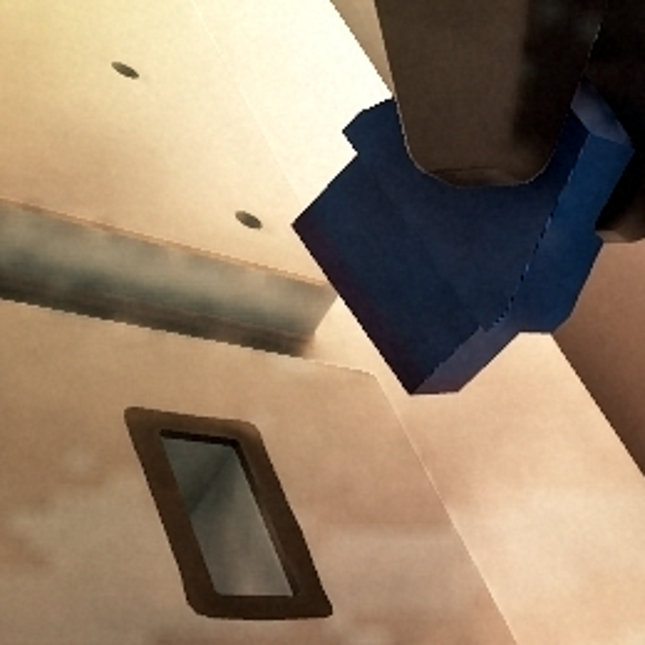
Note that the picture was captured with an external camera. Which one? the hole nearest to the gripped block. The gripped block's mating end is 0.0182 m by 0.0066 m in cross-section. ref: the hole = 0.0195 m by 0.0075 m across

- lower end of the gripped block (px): (375, 309)
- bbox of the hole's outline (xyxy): [156, 428, 303, 596]
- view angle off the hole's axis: 53 deg
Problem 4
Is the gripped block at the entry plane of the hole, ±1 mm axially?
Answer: no
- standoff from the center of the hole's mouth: 21.7 mm
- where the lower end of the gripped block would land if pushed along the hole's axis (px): (251, 492)
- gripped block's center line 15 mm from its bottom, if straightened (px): (470, 169)
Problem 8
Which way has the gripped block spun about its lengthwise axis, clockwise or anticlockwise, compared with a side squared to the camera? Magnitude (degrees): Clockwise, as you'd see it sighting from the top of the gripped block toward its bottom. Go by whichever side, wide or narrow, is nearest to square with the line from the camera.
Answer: 28 deg clockwise
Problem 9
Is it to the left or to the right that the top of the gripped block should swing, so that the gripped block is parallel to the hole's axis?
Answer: left
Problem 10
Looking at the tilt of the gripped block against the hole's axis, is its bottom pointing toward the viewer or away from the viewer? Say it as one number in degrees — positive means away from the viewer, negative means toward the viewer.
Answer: +2
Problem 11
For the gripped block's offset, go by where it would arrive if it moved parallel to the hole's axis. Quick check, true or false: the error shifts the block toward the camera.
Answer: False
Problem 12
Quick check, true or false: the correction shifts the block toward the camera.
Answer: True
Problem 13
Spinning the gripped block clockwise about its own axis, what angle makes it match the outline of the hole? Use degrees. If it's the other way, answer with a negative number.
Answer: +20
